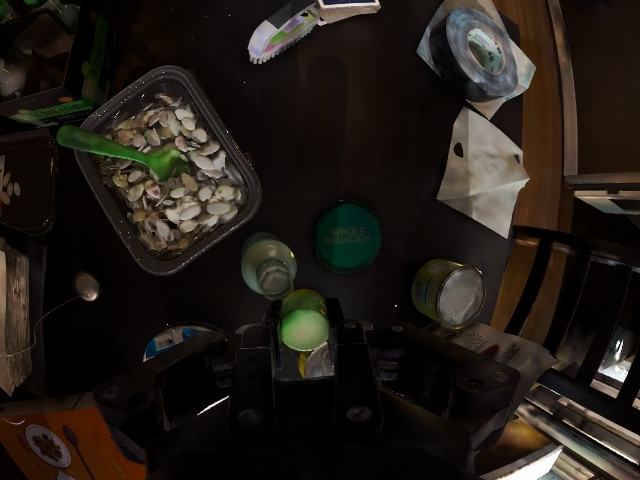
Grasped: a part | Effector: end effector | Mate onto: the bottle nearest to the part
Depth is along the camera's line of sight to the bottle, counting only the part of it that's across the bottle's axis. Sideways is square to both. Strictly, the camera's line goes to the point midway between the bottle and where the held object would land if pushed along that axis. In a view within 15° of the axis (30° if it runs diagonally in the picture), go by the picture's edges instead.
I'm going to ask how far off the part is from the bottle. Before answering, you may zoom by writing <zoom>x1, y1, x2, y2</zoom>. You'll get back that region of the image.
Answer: <zoom>250, 270, 370, 390</zoom>
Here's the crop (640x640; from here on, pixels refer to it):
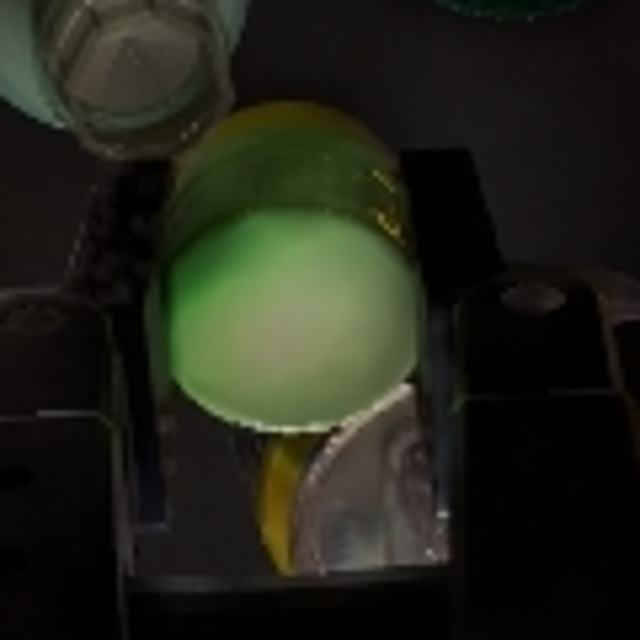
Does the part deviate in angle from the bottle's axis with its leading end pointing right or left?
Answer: right
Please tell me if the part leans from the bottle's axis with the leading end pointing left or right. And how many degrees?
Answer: right, 12 degrees
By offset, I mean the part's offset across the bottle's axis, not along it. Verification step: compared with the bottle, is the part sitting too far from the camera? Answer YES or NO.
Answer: YES
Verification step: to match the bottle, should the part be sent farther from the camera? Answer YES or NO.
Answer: NO
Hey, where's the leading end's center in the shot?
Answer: (287, 238)
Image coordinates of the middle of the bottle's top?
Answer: (149, 92)
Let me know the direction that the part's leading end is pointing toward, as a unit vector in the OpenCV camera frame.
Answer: [-0.07, -0.21, 0.97]
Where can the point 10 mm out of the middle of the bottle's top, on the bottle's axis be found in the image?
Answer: (160, 114)
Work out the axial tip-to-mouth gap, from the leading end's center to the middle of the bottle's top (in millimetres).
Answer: 36.3 mm
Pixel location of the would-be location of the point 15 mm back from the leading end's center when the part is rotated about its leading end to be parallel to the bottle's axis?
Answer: (320, 291)
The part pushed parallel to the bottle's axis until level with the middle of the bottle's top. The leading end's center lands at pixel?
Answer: (228, 138)
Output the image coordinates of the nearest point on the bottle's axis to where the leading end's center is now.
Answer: (193, 185)
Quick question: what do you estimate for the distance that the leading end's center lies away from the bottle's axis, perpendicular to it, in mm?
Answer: 11.2 mm
